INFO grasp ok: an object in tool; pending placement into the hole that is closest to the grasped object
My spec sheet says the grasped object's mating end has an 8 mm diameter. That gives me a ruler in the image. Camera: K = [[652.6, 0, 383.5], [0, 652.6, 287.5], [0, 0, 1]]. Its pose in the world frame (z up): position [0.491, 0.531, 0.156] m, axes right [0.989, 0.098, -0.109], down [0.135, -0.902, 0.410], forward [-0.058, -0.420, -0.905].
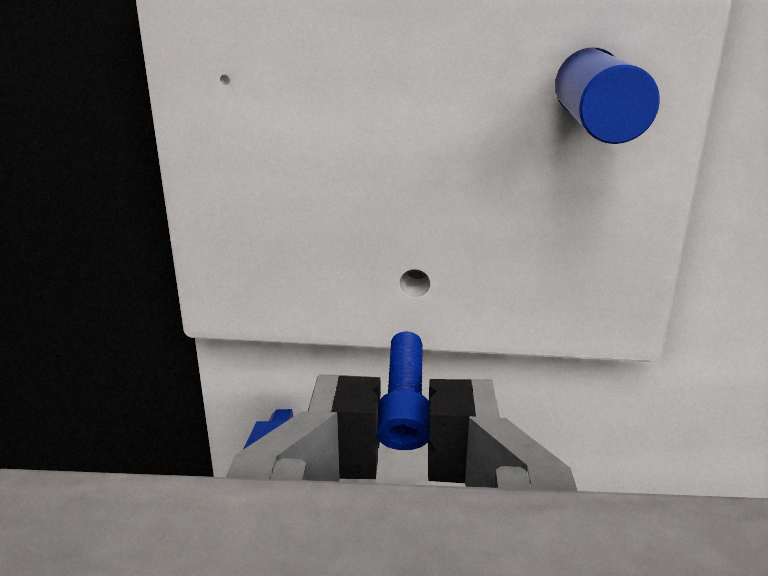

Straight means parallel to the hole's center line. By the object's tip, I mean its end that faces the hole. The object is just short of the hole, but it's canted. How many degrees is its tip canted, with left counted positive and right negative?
+5°

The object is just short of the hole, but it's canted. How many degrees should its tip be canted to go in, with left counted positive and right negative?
-5°

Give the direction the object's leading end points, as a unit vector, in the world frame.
[-0.08, 0.30, -0.95]

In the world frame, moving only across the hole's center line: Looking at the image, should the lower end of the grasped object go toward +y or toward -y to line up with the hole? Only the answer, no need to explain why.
+y

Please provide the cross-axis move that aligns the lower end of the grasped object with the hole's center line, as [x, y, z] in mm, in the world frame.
[-0.3, 1.7, 0.0]

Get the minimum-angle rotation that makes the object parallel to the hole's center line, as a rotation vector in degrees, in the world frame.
[-18, -5, 0]

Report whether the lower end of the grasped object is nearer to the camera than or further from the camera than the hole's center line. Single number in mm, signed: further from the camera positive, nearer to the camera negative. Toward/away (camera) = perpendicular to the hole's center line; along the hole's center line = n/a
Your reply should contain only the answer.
2

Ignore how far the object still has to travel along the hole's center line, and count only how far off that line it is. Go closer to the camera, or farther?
Closer.

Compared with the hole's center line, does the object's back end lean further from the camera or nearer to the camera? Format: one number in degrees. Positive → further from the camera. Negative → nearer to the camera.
18

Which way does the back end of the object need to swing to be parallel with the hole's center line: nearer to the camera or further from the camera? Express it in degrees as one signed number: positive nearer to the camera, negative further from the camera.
18
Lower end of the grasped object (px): [406, 342]
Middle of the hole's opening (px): [414, 283]
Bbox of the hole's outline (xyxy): [400, 270, 429, 297]
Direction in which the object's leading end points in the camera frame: [0.05, -0.67, 0.74]
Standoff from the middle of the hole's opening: 33 mm
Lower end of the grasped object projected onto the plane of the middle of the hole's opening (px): [415, 288]
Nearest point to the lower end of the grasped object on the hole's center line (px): [406, 336]
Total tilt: 18 degrees
